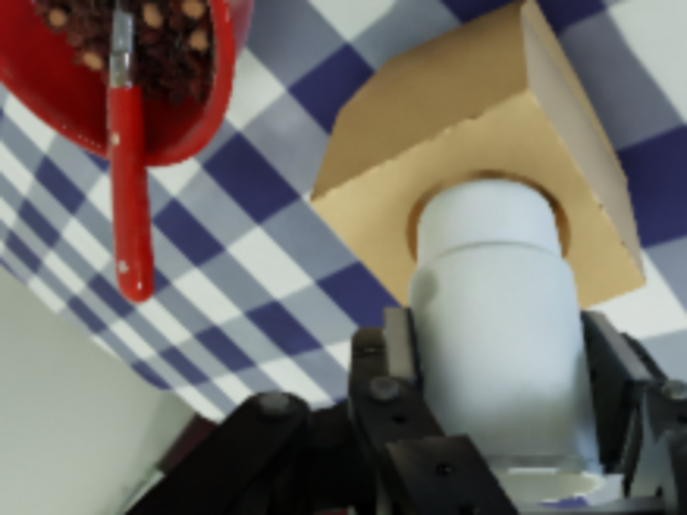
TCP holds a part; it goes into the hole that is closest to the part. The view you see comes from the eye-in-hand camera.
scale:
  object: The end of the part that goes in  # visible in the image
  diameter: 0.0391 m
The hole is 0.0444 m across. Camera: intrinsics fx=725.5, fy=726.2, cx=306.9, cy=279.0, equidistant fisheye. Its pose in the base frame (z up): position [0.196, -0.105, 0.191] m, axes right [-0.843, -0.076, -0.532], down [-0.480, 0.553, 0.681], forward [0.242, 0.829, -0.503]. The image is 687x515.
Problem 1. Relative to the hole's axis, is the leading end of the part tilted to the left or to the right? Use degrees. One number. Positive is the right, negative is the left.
-5.7
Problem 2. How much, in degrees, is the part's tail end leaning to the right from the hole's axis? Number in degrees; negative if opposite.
5.7
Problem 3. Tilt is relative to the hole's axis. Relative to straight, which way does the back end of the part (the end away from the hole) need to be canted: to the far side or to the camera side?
Camera side
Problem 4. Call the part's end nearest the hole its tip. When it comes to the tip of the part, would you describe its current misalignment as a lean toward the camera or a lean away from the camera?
Toward
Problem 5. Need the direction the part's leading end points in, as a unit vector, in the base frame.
[0.50, -0.13, -0.86]
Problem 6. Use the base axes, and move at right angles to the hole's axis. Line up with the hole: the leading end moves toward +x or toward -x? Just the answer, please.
-x
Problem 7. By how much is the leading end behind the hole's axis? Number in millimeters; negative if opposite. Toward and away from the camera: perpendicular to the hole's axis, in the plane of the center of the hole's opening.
-15
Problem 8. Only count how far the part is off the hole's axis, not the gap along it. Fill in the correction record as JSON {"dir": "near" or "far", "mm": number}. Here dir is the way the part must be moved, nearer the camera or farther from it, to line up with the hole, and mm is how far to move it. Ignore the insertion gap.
{"dir": "far", "mm": 15}
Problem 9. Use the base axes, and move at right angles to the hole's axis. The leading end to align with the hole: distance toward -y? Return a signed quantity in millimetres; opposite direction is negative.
-14
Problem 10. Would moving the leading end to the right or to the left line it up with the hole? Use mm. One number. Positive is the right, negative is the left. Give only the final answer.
1
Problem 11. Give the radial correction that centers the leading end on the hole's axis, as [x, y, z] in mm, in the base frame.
[-5.5, 14.1, 0.9]
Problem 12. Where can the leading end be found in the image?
[484, 208]
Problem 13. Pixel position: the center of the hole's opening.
[488, 238]
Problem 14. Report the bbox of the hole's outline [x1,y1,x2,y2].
[406, 169, 570, 297]
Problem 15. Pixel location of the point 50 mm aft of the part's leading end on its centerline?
[497, 405]
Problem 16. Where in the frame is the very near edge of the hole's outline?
[489, 169]
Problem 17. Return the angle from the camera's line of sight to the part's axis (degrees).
58.3 degrees
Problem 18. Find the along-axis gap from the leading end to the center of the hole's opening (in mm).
7 mm
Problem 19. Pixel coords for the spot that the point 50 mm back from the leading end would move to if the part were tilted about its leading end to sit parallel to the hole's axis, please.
[477, 365]
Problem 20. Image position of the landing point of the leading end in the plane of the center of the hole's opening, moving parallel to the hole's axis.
[485, 192]
